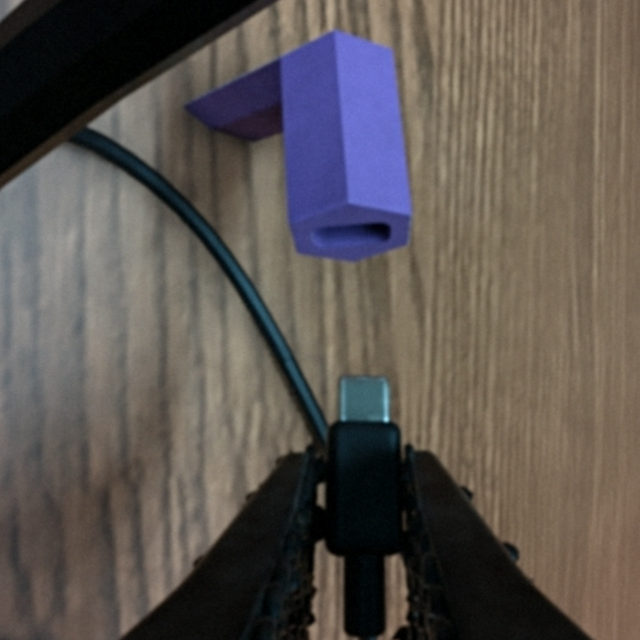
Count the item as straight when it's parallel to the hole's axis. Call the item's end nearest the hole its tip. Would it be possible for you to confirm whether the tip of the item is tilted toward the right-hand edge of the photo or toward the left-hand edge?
It is tilted toward the right-hand edge.
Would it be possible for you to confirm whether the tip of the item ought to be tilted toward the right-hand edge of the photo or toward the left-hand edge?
It ought to be tilted toward the left-hand edge.
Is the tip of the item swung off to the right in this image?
Yes.
